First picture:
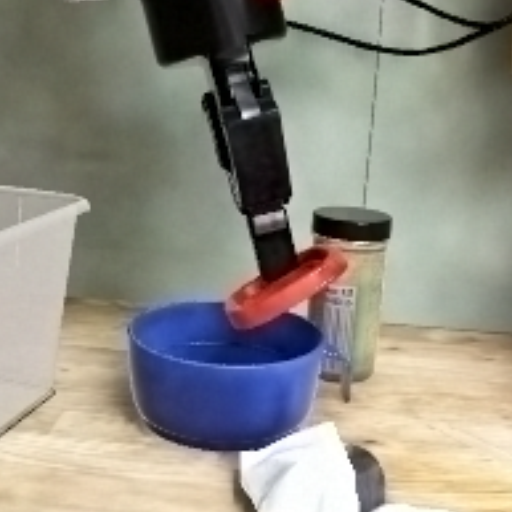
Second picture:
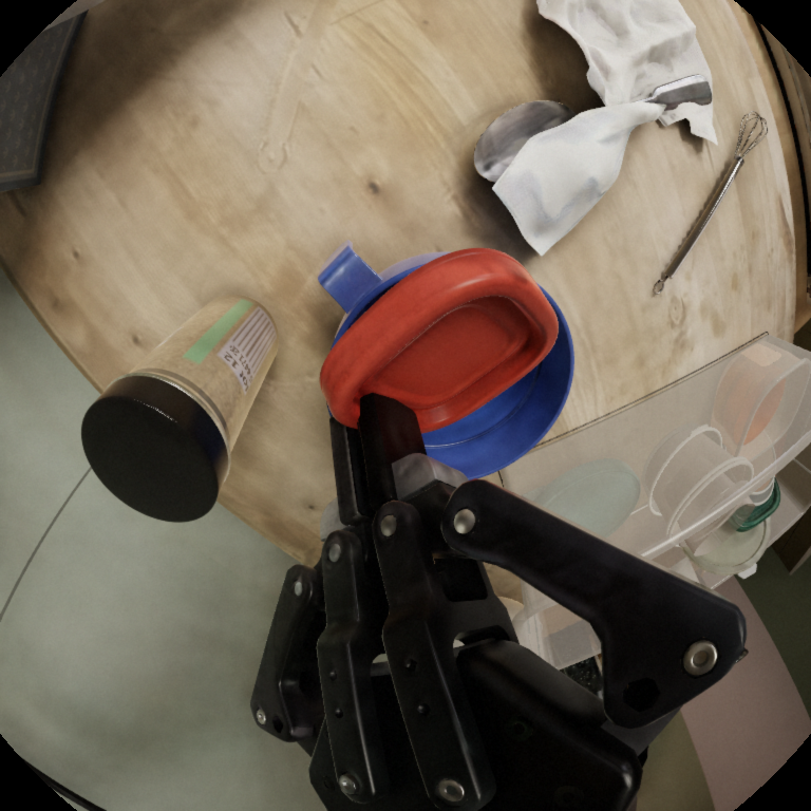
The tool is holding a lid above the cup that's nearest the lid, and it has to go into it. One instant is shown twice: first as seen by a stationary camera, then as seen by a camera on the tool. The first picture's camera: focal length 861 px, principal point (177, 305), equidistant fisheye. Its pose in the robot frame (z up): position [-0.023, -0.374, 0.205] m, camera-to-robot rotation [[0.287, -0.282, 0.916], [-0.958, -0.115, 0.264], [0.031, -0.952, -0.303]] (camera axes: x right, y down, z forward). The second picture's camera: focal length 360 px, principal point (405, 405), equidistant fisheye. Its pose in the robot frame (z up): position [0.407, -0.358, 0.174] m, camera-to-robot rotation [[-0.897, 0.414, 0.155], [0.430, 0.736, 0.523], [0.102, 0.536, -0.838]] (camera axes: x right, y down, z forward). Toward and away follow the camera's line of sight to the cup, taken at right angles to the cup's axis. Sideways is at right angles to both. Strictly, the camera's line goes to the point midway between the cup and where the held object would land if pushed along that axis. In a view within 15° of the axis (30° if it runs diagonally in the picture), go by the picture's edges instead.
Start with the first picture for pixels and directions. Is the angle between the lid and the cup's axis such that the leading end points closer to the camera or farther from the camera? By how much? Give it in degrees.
closer, 3°
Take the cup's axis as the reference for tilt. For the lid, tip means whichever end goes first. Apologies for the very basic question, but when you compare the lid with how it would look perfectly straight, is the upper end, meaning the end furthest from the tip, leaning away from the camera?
Yes
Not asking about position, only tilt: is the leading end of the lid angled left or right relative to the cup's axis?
right
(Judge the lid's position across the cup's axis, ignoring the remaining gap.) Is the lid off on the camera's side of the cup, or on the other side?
the camera's side
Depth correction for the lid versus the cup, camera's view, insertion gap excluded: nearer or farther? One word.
farther
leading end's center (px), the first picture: (285, 293)
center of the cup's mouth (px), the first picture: (226, 330)
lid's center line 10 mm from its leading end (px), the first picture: (276, 277)
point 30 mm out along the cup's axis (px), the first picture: (229, 276)
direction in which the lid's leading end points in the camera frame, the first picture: [0.51, 0.84, 0.16]
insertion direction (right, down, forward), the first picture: [-0.03, 0.95, 0.30]
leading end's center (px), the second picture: (441, 353)
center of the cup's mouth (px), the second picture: (458, 391)
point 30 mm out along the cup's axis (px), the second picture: (477, 436)
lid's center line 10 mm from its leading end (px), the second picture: (455, 379)
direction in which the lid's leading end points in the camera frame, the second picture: [-0.37, -0.83, 0.42]
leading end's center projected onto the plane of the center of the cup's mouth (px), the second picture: (428, 326)
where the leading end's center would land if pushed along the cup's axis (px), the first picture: (282, 337)
